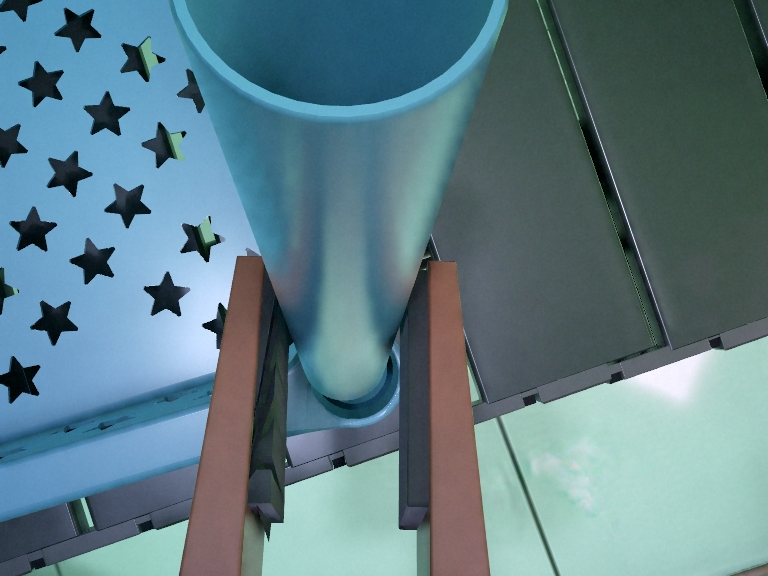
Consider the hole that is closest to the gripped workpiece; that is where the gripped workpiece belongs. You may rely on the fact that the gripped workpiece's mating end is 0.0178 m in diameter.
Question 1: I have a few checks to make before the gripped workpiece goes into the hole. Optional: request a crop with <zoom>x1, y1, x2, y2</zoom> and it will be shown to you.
<zoom>210, 270, 450, 510</zoom>
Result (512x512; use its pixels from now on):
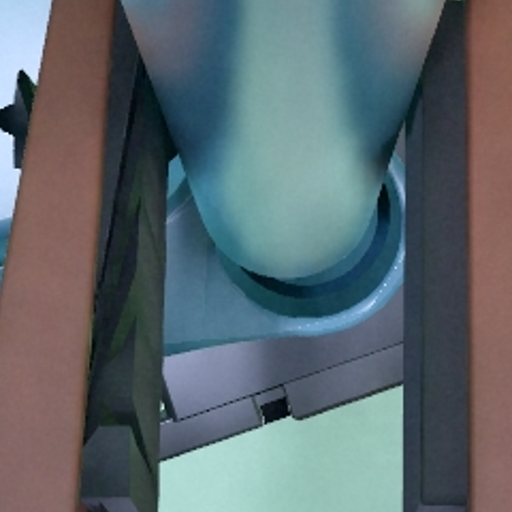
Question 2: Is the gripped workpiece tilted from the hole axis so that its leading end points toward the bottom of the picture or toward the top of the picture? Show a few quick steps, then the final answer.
Leading end at [286, 192]
50 mm back along its center line: [285, 61]
If it were straight, that would be at [285, 226]
The difference has a component of 163.8 px toward the top of the picture
At about 13.84 px/mm, that's 163.8 / 13.84 = 11.8 mm
Its rear end leans asin(11.8 / 50) = 14° that way, so its leading end points toward the bottom of the picture
Answer: down
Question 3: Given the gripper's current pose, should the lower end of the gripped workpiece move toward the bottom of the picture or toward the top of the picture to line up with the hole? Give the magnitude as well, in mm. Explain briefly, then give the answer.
Leading end at [286, 192], hole at [307, 223]
Gap along the axis ≈ 6.2 mm
Pushed straight in, it lands at [287, 189]
Its miss has a component of 34.0 px toward the top of the picture
Scale that way ≈ 9.74 px/mm
Offset = 34.0 / 9.74 = 3.5 mm
Answer: down, 3.5 mm
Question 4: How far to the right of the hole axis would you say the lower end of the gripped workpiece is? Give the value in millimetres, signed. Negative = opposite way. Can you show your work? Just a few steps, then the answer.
Leading end at [286, 192], hole at [307, 223]
Gap along the axis ≈ 6.2 mm
Pushed straight in, it lands at [287, 189]
Its miss has a component of 20.4 px to the left
Scale that way ≈ 9.72 px/mm
Offset = 20.4 / 9.72 = 2.1 mm
Answer: -2.1
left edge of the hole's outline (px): [212, 223]
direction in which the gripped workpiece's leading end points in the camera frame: [-0.04, 0.27, 0.96]
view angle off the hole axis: 4°
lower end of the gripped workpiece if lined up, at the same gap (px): [307, 227]
